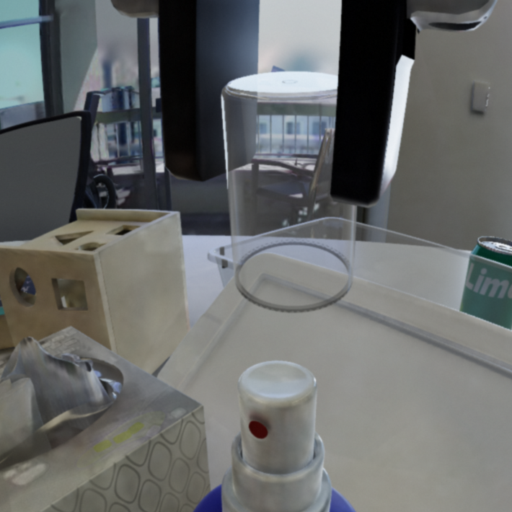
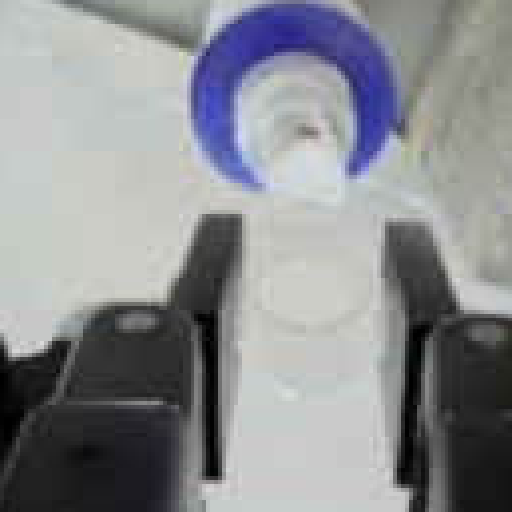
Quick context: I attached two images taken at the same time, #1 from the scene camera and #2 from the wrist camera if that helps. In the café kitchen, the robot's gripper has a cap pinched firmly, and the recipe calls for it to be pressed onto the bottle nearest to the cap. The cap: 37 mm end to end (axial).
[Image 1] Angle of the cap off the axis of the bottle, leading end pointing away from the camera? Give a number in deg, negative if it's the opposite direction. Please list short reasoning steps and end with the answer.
If it were straight, the cap would be seen about 69° from end-on
It's seen about 54° from end-on
Its tail end leans 69 - 54 = 15° towards the camera, so its leading end points away from the camera
Answer: 15

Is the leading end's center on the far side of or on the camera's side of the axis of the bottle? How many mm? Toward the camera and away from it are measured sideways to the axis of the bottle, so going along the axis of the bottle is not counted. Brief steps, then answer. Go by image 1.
Image 1: leading end at [293, 274], bottle at [277, 379]
Image 2: leading end at [309, 267], bottle at [305, 183]
Let g be the gap along the axis, d the offset away from image 1's camera, and s the offset to the right in image 1
s ≈ 2.7 mm
In image 1 it looks 20.4 mm out along the axis: 0.82 g + 0.57 d - 0.01 s = 20.4
In image 2 it looks 14.4 mm out along the axis: 0.37 g + 0.92 d + 0.17 s = 14.4
Solving: g = 20.0 mm, d = 7.1 mm
Answer: Far side, 7.1 mm

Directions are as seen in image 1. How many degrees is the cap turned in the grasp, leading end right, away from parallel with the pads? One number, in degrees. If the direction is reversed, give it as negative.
1

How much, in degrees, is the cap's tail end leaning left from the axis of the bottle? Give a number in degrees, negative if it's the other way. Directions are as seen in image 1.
2
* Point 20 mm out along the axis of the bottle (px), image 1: [278, 287]
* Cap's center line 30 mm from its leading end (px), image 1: [291, 123]
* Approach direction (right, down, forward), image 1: [0.01, 0.86, 0.51]
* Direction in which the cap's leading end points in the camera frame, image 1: [0.06, 0.70, 0.71]
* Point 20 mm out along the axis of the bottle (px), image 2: [311, 226]
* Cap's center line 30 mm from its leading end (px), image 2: [311, 313]
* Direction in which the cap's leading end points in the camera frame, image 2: [-0.07, -0.22, 0.97]
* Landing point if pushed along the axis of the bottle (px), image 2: [303, 221]
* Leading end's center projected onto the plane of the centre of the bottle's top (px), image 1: [291, 360]
